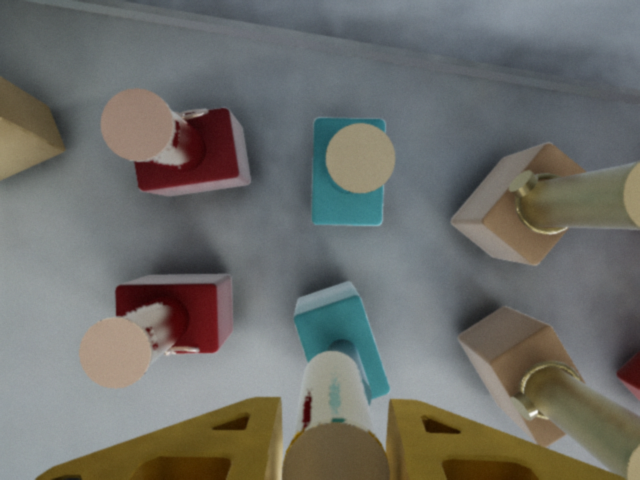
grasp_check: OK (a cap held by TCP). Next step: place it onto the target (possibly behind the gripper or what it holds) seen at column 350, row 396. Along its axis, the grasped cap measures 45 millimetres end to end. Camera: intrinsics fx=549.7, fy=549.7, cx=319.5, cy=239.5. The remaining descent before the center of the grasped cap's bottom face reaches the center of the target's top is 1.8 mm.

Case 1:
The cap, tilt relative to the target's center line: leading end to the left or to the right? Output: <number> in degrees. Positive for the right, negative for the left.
1

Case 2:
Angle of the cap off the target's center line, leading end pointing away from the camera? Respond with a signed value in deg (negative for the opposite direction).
0

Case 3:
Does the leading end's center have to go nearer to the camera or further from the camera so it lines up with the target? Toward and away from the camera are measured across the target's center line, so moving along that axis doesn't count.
further

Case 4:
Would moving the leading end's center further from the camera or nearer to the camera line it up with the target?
further
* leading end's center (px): [332, 379]
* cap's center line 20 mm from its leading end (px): [333, 411]
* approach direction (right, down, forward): [-0.01, -0.03, 1.00]
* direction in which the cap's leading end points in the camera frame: [0.01, -0.04, 1.00]
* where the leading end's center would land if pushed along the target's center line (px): [331, 377]
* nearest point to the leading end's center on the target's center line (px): [351, 399]
